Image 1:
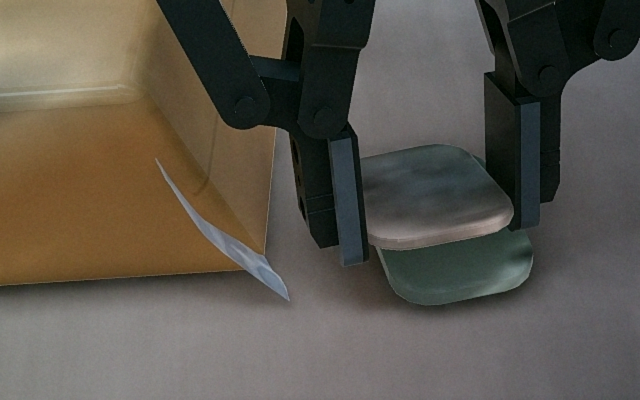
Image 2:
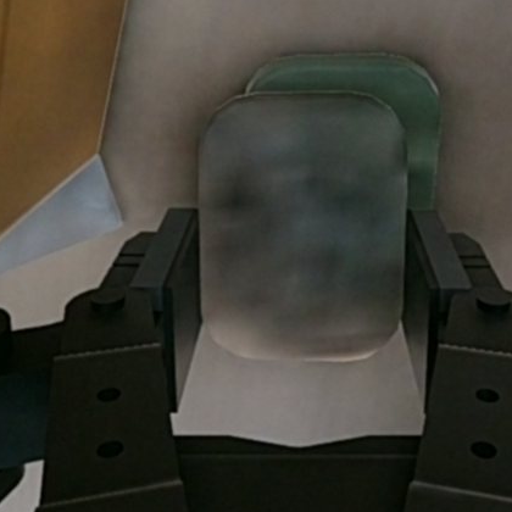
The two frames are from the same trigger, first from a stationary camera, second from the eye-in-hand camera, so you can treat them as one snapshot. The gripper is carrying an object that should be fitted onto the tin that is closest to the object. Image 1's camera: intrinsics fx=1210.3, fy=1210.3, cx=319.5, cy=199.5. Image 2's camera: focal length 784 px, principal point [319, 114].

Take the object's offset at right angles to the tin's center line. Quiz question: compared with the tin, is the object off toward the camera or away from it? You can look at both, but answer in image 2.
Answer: Away from it
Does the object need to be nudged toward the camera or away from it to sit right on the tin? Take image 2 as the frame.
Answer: Toward it
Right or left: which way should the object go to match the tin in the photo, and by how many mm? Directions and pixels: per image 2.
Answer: Right, 7.3 mm
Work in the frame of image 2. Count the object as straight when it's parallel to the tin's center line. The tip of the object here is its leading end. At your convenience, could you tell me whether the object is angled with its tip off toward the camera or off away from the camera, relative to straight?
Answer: Away
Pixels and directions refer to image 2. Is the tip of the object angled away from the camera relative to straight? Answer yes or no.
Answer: yes
